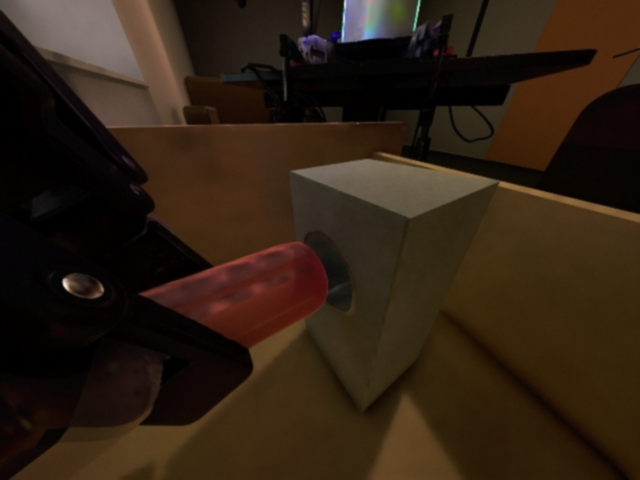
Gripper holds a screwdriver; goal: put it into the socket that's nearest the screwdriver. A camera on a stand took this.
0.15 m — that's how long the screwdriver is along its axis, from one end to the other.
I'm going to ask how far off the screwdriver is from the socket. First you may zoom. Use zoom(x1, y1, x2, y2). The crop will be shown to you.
zoom(190, 150, 410, 370)
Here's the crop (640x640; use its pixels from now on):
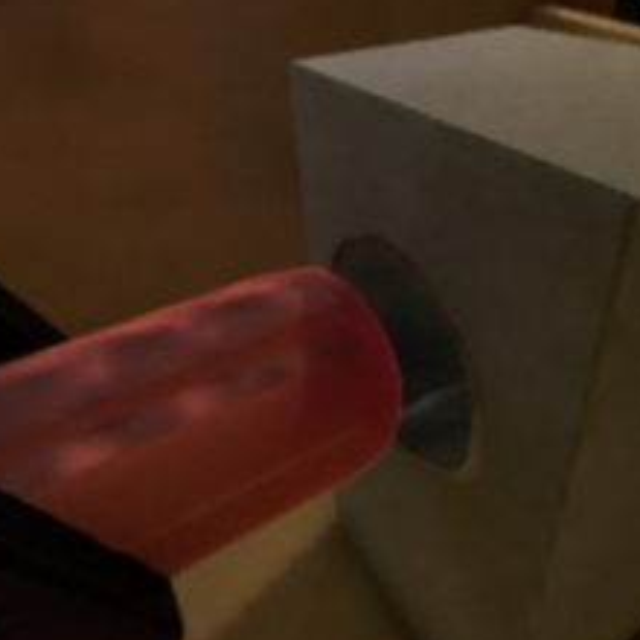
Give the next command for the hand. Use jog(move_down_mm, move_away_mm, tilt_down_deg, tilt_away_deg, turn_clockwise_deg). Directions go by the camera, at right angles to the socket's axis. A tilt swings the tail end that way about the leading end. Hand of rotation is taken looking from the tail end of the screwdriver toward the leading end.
jog(3.4, 2.0, 0, -1, 0)
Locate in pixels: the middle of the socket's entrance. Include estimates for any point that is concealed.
(395, 359)
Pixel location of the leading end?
(370, 344)
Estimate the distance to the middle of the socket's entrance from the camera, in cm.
8.2 cm
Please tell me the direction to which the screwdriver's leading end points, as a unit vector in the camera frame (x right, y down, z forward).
[0.84, -0.31, 0.43]
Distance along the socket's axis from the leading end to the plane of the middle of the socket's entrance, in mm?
3.4 mm
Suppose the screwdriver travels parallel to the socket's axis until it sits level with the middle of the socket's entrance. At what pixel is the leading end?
(390, 335)
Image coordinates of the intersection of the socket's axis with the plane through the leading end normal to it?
(375, 368)
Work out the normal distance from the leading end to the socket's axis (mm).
3.9 mm
